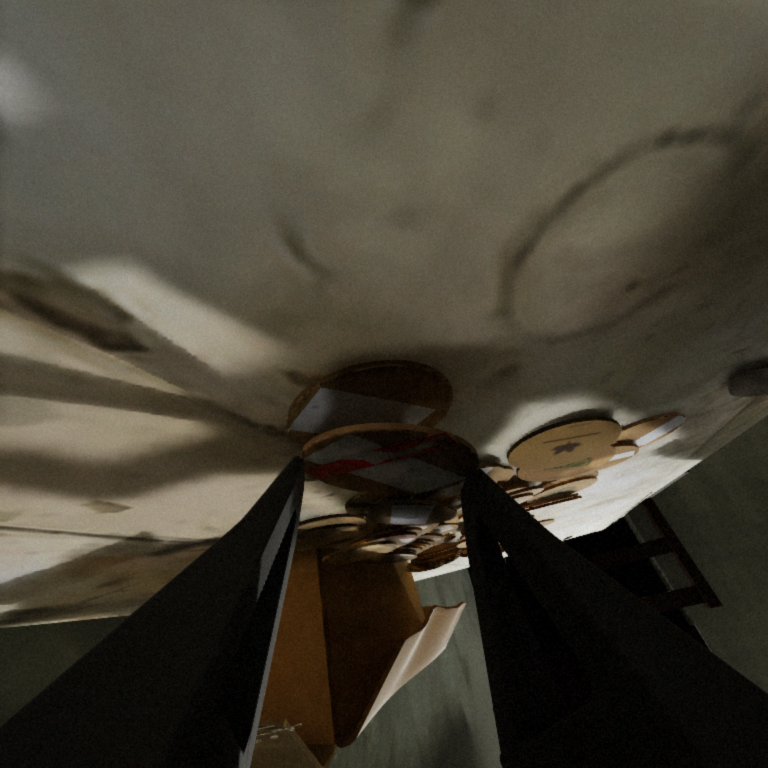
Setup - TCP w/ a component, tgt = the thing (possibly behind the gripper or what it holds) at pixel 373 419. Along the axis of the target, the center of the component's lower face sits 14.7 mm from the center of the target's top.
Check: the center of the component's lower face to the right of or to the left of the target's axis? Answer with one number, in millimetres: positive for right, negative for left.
1.9
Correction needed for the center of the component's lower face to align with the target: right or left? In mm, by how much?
1.9 mm left
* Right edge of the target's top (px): (453, 400)
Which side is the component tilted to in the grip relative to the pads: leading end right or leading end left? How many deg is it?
Hard to tell from this view: somewhere between 21 degrees left and 12 degrees right. A closer look or another angle would help.
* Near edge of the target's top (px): (361, 369)
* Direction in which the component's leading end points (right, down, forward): [0.03, -0.82, 0.56]
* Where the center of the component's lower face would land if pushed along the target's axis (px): (380, 423)
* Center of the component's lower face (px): (389, 463)
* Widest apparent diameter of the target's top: 169 px
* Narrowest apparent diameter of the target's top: 84 px
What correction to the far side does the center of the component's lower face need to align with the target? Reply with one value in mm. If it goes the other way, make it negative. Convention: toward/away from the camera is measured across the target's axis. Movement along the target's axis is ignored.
-4.3
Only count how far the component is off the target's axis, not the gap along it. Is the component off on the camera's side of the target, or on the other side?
the other side
